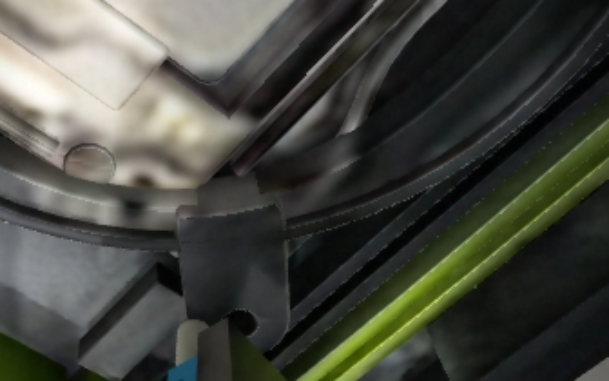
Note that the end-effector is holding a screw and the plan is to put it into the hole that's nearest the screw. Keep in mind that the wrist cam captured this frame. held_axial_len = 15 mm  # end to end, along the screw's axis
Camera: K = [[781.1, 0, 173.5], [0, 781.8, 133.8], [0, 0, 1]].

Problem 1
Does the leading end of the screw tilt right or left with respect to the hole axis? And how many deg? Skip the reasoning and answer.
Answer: Right, 5°
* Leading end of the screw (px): (194, 329)
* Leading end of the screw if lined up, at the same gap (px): (239, 327)
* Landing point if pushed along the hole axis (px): (194, 327)
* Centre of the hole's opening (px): (239, 324)

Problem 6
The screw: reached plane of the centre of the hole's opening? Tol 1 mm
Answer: Yes
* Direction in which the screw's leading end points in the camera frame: [0.04, -0.49, 0.87]
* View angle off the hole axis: 43°

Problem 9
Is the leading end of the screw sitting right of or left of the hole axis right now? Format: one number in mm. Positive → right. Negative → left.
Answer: -5.3
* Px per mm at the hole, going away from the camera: 6.4
